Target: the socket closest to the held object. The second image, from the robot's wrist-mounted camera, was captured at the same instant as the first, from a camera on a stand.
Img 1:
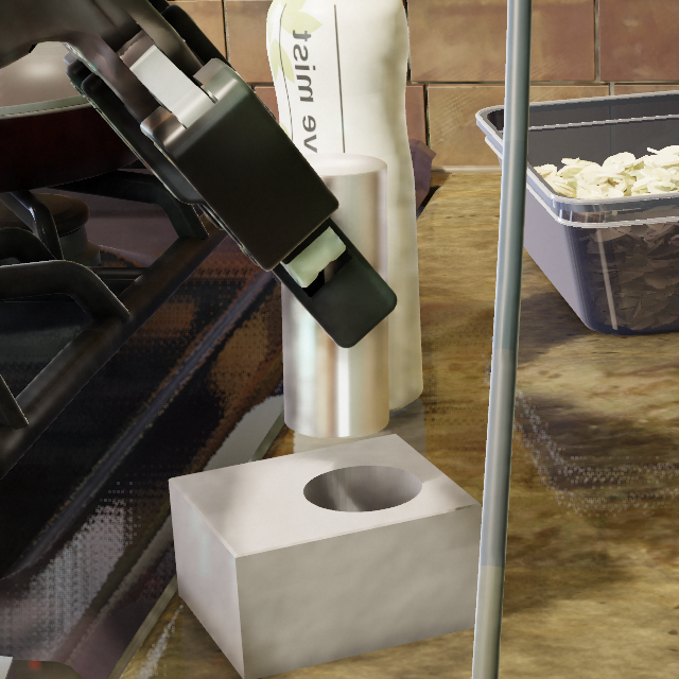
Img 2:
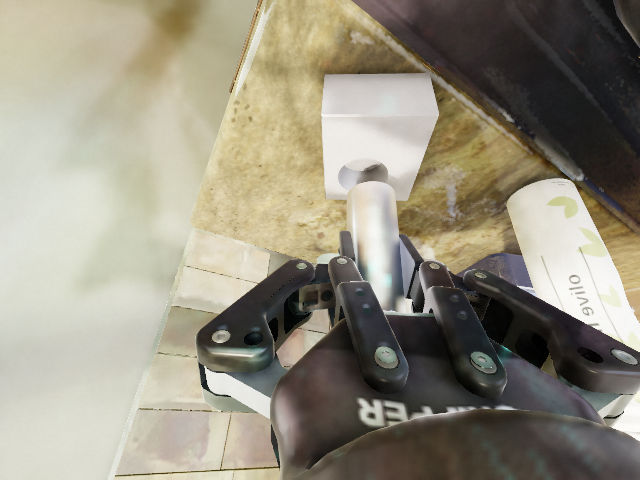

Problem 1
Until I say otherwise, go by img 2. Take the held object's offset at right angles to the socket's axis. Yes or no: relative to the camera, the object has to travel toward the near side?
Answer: No
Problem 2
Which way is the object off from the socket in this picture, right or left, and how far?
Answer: Right, 4.9 mm
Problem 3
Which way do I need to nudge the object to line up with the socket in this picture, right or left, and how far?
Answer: Left, 4.9 mm
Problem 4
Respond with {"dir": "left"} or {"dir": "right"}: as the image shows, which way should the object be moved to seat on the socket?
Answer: {"dir": "left"}
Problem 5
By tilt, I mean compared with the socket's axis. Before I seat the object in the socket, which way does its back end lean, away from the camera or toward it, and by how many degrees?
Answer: Away from the camera, by 4 degrees.
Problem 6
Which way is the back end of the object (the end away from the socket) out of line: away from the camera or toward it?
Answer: Away from the camera
